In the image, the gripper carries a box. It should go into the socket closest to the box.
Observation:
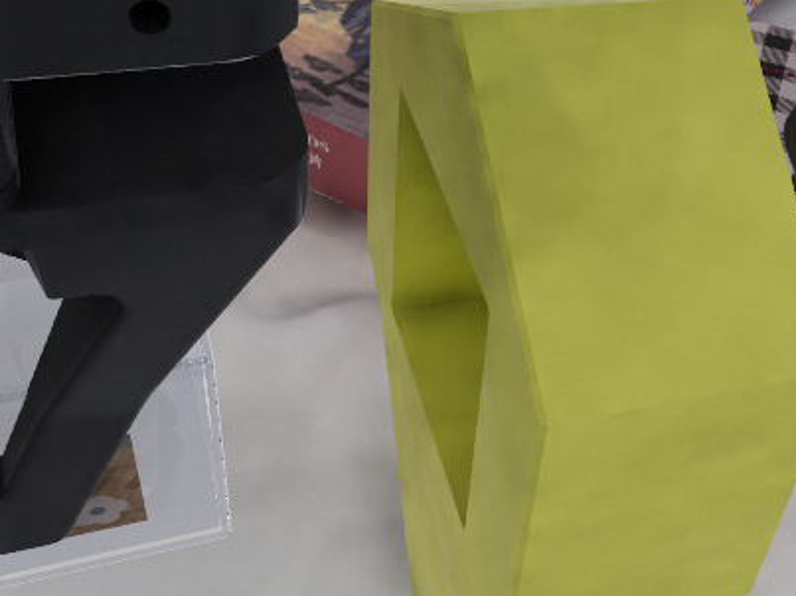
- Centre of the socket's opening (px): (432, 309)
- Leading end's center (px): (197, 324)
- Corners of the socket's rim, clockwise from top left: (399, 83), (490, 311), (464, 533), (391, 308)
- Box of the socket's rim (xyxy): [391, 83, 490, 533]
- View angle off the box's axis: 88°
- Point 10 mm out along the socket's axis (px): (360, 320)
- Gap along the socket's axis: 31 mm
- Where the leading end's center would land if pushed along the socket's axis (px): (419, 292)
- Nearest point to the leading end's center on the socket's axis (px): (202, 344)

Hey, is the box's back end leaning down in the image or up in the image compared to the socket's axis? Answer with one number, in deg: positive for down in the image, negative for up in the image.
1

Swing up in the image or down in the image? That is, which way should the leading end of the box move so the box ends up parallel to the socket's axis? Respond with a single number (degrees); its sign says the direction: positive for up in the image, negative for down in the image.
-1

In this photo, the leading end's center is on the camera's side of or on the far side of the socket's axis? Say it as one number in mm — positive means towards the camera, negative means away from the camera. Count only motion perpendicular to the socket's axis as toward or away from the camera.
-7

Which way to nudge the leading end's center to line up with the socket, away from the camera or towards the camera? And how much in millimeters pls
Towards, 7 mm

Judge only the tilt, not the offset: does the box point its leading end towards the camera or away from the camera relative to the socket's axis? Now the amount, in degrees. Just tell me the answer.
0°

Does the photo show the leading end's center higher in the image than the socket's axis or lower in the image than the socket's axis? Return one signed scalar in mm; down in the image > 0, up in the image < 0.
-3

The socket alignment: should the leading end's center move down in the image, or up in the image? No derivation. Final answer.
Down

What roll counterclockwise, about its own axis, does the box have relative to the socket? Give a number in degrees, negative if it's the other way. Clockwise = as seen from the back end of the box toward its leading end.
-7
